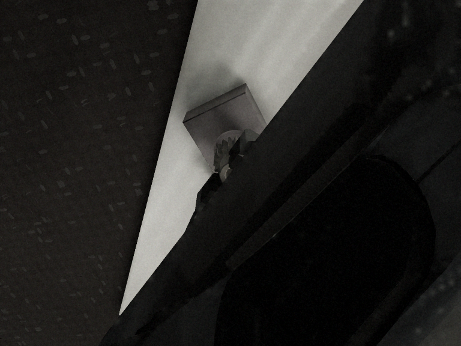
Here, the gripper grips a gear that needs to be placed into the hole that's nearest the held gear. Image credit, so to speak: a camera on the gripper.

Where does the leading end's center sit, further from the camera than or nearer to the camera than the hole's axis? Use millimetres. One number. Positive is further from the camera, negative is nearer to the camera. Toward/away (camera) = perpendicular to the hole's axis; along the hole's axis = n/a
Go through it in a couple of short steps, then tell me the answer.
Leading end at (235, 155), hole at (235, 150)
Gap along the axis ≈ 11.3 mm
Pushed straight in, it lands at (236, 145)
Its miss has a component of 4.2 px nearer to the camera
Scale that way ≈ 1.61 px/mm
Offset = 4.2 / 1.61 = 2.6 mm
So: -2.6
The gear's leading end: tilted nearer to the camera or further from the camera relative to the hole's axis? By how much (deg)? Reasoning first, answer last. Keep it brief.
Leading end at (235, 155)
10 mm back along its center line: (235, 164)
If it were straight, that would be at (235, 164)
The difference has a component of 0.2 px further from the camera
At about 1.72 px/mm, that's 0.2 / 1.72 = 0.1 mm
Its tail end leans asin(0.1 / 10) = 1° that way, so its leading end points nearer to the camera
So: nearer, 1 deg
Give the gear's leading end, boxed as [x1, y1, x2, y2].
[214, 136, 257, 173]
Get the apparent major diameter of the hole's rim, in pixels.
43 px
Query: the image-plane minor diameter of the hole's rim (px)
39 px
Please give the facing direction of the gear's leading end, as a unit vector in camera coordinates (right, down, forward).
[0.02, -0.51, 0.86]
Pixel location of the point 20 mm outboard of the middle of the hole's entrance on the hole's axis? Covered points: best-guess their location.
(233, 167)
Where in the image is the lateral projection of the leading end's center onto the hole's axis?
(234, 159)
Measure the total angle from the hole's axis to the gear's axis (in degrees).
2 deg
